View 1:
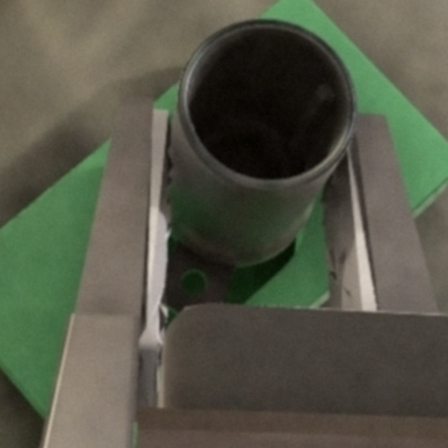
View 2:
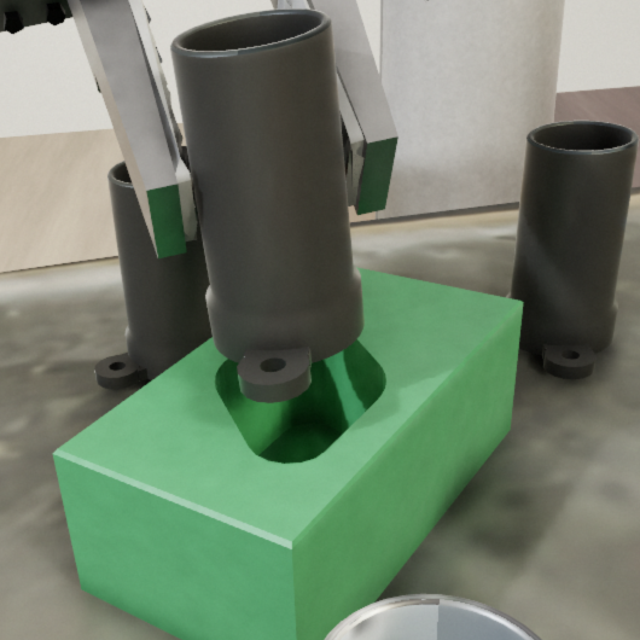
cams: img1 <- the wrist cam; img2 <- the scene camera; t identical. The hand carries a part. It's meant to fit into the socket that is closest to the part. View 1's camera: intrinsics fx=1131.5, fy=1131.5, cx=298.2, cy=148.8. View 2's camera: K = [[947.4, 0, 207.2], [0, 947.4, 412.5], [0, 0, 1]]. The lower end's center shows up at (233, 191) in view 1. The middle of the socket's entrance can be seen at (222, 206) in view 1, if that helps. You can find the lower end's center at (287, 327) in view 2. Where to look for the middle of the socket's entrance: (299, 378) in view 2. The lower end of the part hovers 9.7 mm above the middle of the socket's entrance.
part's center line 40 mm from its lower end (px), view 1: (264, 114)
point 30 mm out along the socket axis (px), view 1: (224, 159)
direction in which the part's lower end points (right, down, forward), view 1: [-0.15, 0.27, 0.95]
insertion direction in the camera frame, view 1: [-0.07, 0.26, 0.96]
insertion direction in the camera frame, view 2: [0.09, 0.84, 0.54]
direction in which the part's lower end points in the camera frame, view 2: [0.16, 0.82, 0.55]
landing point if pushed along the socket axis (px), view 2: (290, 380)
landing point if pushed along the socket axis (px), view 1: (232, 204)
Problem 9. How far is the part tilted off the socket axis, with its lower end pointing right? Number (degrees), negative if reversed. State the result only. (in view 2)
4
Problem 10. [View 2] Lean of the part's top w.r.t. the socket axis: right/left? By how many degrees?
left, 4°
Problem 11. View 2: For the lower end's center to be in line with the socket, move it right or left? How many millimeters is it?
right, 1.5 mm
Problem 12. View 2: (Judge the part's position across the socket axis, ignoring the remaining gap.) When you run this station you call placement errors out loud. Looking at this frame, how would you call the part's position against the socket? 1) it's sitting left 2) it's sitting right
1
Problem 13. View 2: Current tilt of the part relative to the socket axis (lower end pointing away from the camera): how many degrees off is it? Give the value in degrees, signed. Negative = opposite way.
2
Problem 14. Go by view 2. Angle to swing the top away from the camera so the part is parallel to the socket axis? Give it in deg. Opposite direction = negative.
2
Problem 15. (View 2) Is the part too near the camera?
Yes
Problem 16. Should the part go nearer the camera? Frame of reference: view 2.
No
